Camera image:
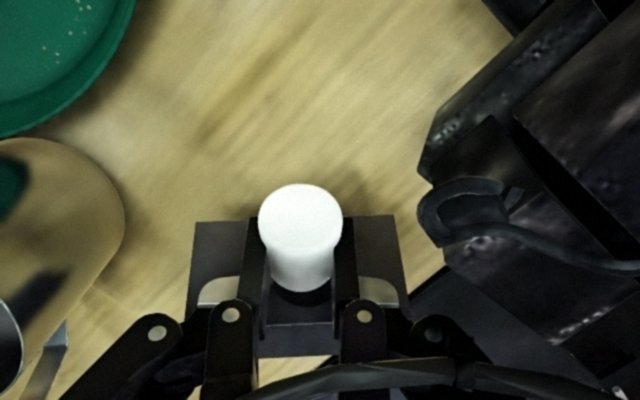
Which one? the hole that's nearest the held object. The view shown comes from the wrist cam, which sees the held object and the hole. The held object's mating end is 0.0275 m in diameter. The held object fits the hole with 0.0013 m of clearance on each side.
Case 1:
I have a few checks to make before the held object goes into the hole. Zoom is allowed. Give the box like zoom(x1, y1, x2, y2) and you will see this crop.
zoom(240, 190, 400, 350)
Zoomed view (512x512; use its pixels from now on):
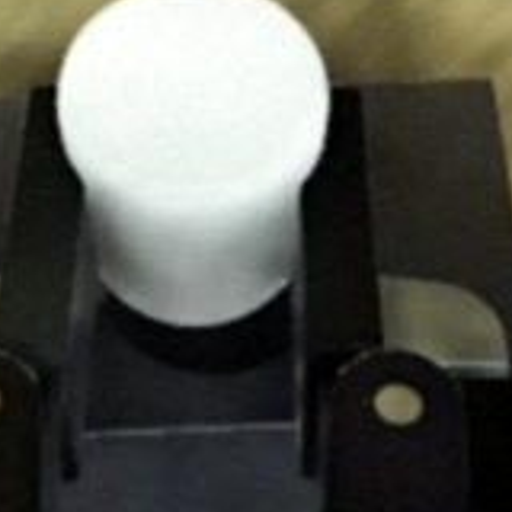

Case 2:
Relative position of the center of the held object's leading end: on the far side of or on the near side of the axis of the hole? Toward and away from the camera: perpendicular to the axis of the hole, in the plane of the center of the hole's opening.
far side

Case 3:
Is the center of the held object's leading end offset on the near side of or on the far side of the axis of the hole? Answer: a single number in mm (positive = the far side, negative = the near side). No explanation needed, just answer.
2
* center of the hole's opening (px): (214, 255)
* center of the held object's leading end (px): (196, 227)
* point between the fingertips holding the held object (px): (196, 150)
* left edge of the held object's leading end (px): (85, 230)
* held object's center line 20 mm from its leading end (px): (194, 142)
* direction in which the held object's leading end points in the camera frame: [-0.02, 0.57, 0.82]
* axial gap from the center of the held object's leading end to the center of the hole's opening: 4 mm
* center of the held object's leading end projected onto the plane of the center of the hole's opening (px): (197, 243)
